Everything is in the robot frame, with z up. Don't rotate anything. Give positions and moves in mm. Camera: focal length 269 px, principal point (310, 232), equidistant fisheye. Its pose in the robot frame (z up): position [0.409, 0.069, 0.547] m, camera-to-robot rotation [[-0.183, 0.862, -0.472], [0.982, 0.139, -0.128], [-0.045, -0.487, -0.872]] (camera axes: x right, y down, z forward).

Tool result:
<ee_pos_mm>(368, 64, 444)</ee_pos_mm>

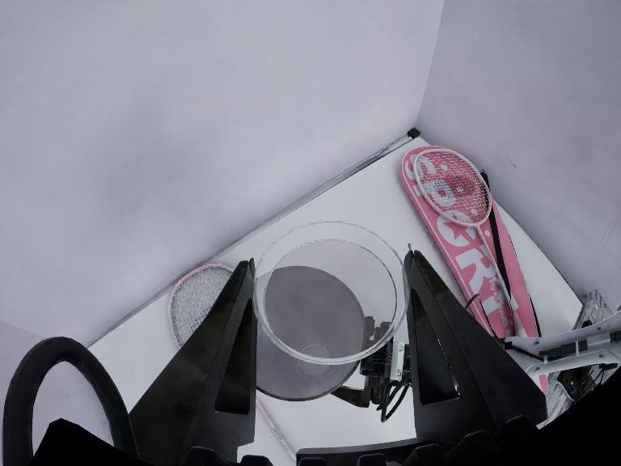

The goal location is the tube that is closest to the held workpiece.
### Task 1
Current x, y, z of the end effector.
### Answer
(368, 64, 444)
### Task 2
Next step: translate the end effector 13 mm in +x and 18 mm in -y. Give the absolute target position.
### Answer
(381, 46, 444)
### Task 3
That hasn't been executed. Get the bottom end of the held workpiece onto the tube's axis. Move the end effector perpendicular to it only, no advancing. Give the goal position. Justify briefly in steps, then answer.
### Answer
Now at (368, 64, 444)
Move by (18, -13, 0)
x: 368 + 18 = 386
y: 64 - 13 = 51
z: 444 + 0 = 444
So: (386, 51, 444)
